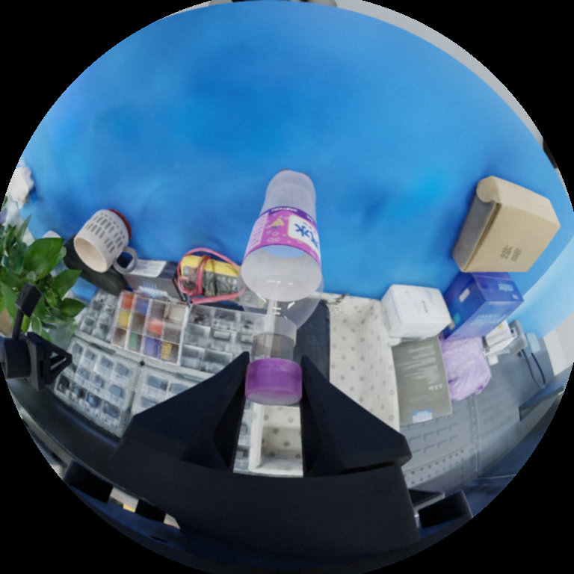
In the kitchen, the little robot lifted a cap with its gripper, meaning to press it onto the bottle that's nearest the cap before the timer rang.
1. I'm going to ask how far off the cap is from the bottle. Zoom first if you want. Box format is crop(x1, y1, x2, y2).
crop(220, 330, 320, 430)
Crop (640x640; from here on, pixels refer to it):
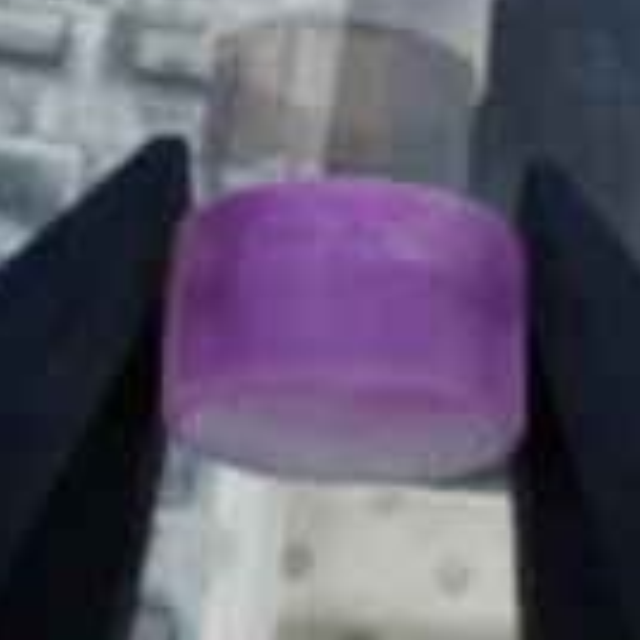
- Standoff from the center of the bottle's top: 5.2 mm

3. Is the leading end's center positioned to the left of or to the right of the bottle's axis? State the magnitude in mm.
1.9 mm right

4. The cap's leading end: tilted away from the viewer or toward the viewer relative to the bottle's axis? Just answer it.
Away

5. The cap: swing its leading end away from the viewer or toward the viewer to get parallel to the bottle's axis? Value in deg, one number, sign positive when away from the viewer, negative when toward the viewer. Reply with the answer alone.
-10
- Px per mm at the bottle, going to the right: 11.4
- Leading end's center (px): [348, 258]
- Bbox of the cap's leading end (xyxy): [173, 174, 523, 323]
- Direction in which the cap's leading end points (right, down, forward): [0.00, -0.66, 0.75]
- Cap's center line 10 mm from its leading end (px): [344, 364]
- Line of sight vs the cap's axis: 65°
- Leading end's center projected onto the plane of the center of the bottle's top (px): [353, 202]

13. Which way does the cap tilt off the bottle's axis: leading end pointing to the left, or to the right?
Left

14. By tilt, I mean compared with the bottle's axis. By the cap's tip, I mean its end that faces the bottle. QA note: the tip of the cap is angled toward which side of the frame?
Left
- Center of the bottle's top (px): [331, 200]
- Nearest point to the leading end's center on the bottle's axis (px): [325, 256]
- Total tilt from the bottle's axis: 10°
